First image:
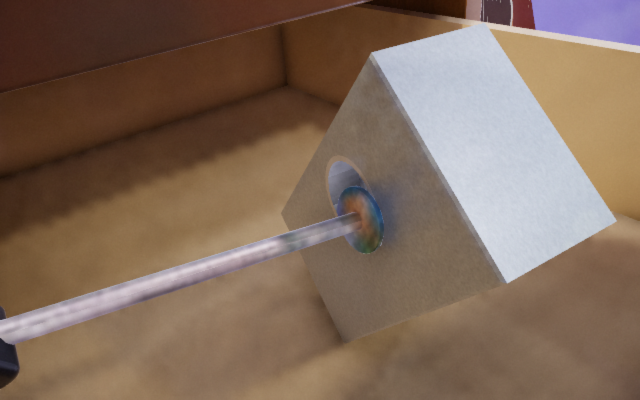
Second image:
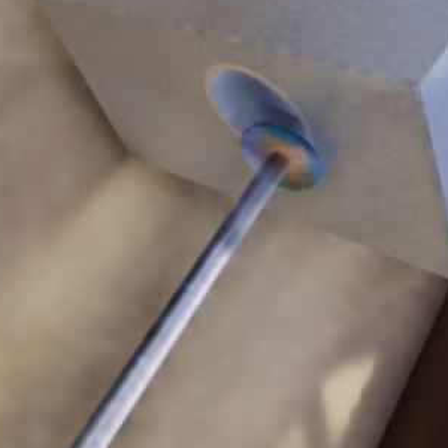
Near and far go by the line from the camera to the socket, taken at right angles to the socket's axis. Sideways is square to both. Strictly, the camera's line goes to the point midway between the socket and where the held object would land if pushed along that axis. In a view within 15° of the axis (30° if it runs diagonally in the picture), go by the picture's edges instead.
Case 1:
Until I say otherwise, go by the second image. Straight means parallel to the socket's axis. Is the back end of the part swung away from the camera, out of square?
No
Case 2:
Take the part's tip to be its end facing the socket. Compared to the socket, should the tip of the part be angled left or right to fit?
Right.
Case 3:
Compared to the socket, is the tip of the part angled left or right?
Left.
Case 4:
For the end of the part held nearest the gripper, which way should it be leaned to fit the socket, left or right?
left
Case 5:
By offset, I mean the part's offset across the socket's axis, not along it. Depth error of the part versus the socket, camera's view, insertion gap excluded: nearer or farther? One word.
farther
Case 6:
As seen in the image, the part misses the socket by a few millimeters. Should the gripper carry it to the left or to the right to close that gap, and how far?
To the left, 9.2 mm
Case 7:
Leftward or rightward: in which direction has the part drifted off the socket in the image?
Rightward
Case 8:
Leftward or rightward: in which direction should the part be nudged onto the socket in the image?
Leftward
